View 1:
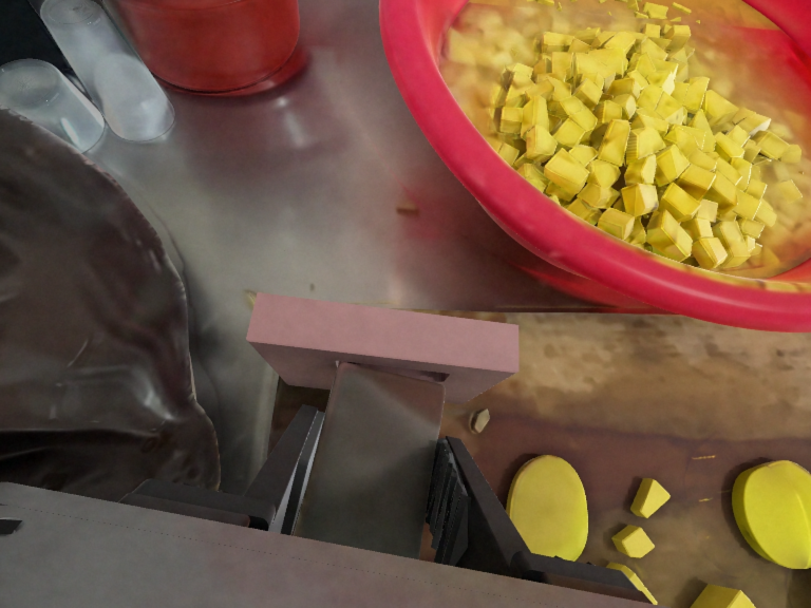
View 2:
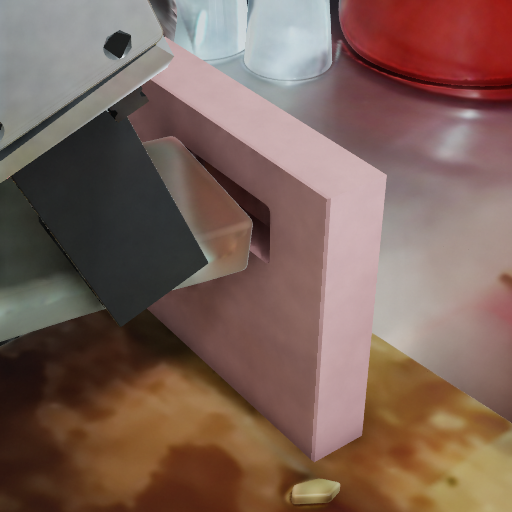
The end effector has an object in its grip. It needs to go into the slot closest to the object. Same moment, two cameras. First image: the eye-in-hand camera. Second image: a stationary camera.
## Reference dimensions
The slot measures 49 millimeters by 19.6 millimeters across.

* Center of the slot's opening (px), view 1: (392, 371)
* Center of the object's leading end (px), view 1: (391, 376)
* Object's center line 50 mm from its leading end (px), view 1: (365, 501)
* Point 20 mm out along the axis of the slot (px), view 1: (387, 418)
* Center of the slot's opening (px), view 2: (219, 199)
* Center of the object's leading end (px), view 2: (212, 200)
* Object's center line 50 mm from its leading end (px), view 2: (54, 242)
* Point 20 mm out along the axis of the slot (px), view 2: (162, 221)
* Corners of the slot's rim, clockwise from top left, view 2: (172, 136), (270, 208), (269, 265), (173, 191)
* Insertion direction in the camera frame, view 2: [0.80, -0.34, 0.50]
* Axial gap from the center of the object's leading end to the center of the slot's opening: 2.2 mm
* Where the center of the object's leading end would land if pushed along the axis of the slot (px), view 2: (218, 197)
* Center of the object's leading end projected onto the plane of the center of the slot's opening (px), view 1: (391, 371)
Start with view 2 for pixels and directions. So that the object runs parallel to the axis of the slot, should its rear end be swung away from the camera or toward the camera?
Toward
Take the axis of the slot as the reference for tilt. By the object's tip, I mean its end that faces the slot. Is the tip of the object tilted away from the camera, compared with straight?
No
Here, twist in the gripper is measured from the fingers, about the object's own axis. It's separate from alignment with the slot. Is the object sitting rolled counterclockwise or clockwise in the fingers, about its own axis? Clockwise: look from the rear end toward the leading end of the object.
Clockwise
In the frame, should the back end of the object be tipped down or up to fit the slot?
down
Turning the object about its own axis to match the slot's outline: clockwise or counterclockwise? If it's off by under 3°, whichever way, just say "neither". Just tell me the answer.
Counterclockwise
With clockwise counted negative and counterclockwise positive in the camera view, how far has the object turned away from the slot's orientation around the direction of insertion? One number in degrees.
-7°
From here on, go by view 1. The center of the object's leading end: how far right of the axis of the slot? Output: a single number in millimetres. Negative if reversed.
-0.2
